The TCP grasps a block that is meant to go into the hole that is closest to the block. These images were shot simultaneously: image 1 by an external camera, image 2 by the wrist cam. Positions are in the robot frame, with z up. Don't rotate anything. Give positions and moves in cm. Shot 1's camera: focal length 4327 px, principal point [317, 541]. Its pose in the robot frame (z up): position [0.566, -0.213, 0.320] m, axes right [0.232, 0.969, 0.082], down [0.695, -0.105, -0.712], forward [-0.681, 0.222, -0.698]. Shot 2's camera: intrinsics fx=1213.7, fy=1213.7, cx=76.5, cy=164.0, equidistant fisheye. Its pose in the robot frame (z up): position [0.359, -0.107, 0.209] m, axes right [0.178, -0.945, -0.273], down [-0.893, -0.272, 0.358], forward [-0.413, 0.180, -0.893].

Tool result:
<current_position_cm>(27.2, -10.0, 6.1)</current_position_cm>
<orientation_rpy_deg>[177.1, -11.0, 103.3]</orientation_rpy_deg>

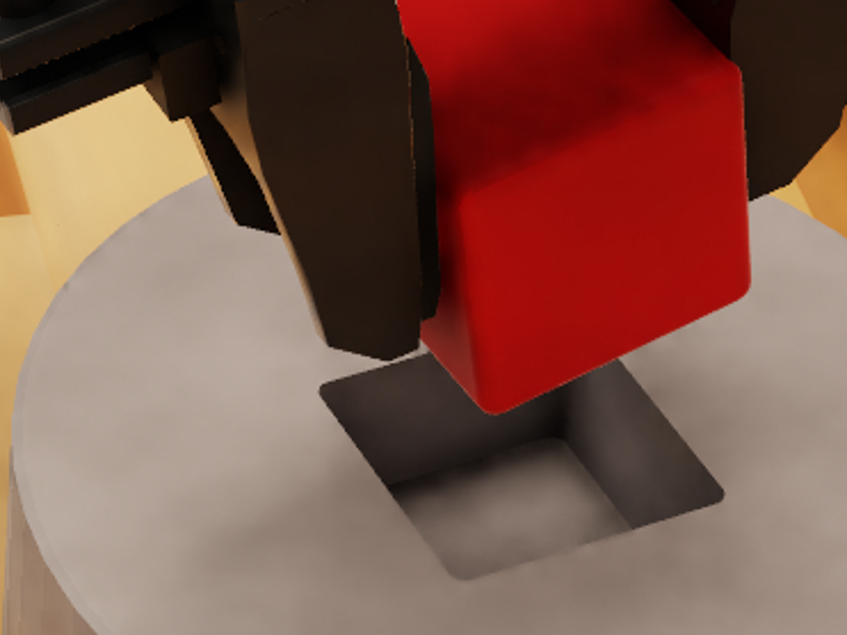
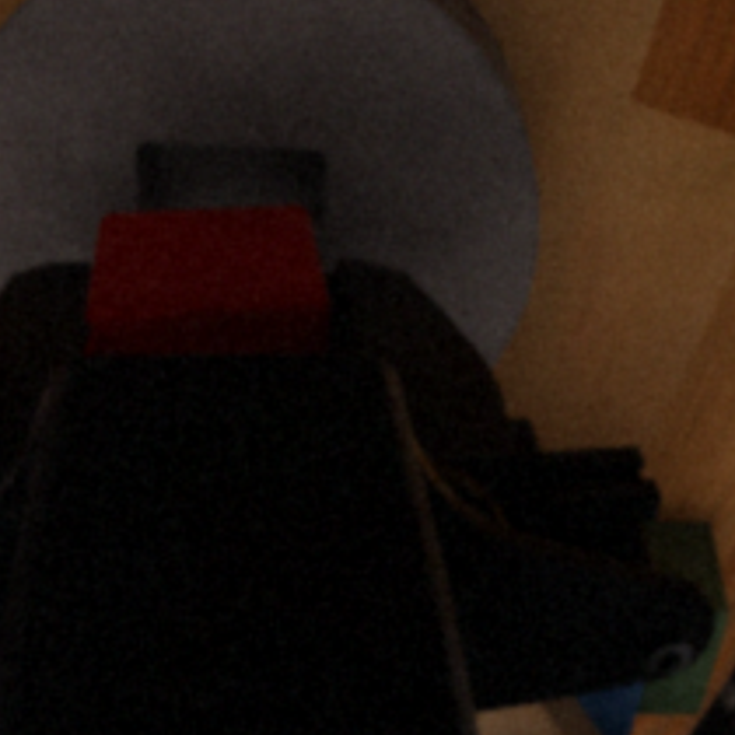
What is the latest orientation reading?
[177.1, -11.0, 103.3]
